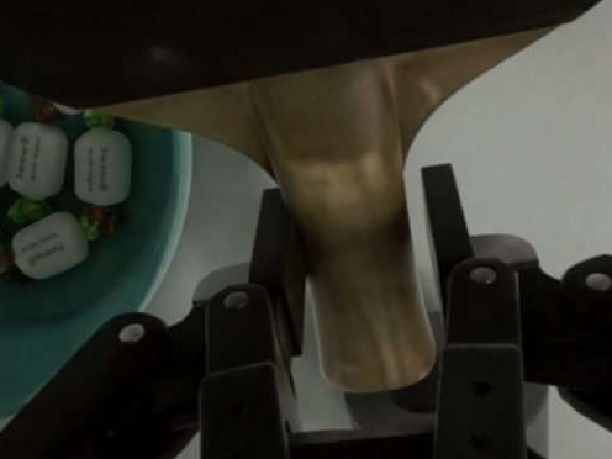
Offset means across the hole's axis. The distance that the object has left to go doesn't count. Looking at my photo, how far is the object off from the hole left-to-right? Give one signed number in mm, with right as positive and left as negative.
-18 mm
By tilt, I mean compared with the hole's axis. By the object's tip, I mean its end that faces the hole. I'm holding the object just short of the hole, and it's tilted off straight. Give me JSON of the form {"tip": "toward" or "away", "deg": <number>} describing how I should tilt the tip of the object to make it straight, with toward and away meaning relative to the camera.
{"tip": "toward", "deg": 13}
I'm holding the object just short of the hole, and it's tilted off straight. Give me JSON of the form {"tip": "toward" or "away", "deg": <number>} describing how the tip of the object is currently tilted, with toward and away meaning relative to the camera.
{"tip": "away", "deg": 13}
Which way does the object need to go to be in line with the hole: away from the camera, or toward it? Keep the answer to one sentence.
It needs to go away from the camera.
